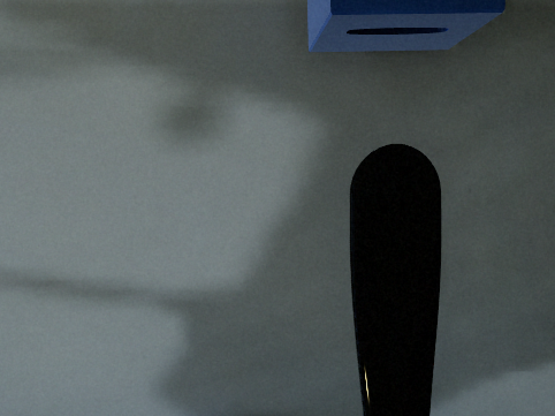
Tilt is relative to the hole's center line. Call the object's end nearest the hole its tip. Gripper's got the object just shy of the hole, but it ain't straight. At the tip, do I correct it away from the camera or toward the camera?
Toward
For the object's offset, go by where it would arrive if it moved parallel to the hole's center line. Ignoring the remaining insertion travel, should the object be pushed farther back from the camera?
Yes.
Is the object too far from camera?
No
